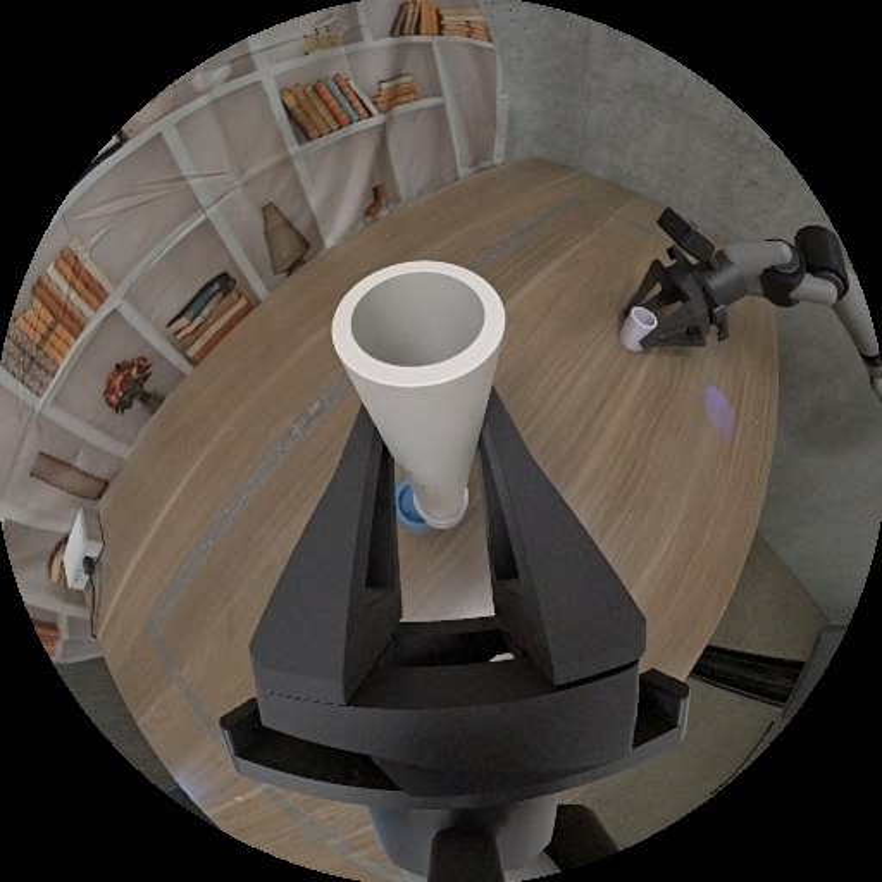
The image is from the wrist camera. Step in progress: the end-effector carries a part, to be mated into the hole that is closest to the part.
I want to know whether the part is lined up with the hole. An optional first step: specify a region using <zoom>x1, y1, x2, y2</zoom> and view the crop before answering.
<zoom>350, 410, 530, 590</zoom>
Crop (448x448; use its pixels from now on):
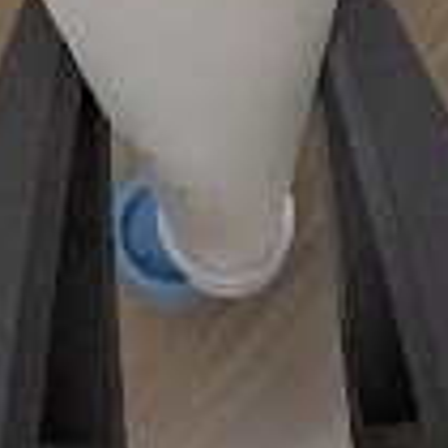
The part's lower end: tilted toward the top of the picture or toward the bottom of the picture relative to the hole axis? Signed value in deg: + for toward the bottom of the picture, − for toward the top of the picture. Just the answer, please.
-2
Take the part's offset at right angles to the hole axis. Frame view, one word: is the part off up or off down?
down
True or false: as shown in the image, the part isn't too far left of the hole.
True
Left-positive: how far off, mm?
-16.8 mm
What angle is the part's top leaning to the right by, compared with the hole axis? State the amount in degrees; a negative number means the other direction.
4
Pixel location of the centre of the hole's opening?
[175, 226]
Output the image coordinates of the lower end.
[229, 241]
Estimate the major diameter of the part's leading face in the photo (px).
113 px
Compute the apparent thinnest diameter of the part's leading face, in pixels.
111 px
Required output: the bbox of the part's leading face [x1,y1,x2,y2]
[172, 185, 285, 297]
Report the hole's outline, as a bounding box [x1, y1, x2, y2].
[120, 172, 231, 283]
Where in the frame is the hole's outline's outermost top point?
[176, 172]
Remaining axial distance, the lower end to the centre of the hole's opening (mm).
Hard to tell from this far: roughly 0 to 16 mm. A closer look would help.
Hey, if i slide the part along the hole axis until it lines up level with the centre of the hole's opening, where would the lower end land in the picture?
[230, 243]
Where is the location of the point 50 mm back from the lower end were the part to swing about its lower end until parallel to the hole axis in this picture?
[208, 201]
